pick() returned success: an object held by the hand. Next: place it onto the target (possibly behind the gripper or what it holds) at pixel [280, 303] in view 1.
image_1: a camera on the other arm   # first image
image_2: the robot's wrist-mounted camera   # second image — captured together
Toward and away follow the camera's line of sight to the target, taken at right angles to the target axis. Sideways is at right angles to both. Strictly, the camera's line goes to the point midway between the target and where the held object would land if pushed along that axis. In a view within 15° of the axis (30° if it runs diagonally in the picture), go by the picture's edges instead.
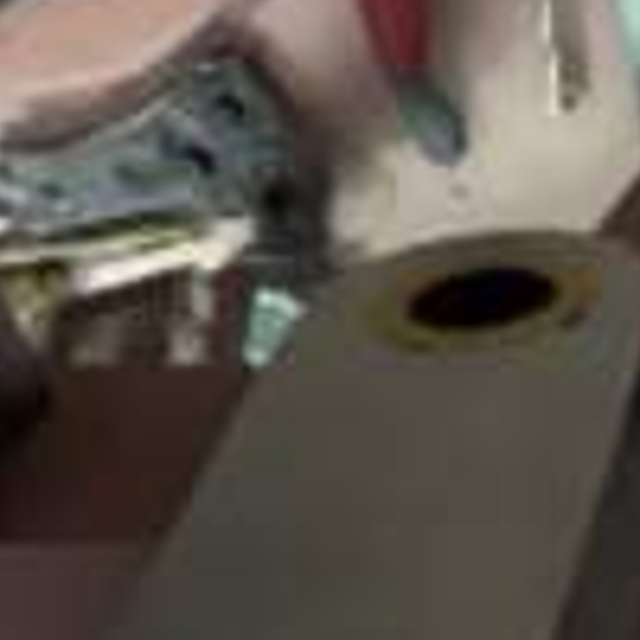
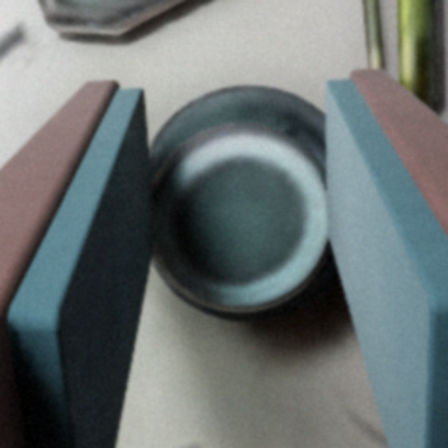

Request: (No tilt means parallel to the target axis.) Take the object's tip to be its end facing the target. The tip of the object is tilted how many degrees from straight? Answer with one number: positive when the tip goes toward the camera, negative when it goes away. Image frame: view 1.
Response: -7.8°

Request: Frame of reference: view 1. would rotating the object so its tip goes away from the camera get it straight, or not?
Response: no

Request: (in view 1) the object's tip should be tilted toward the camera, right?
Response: yes

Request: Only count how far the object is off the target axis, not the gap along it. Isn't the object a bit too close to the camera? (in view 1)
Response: Yes

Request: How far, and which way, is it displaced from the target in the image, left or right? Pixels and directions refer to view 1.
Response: 1.2 mm right
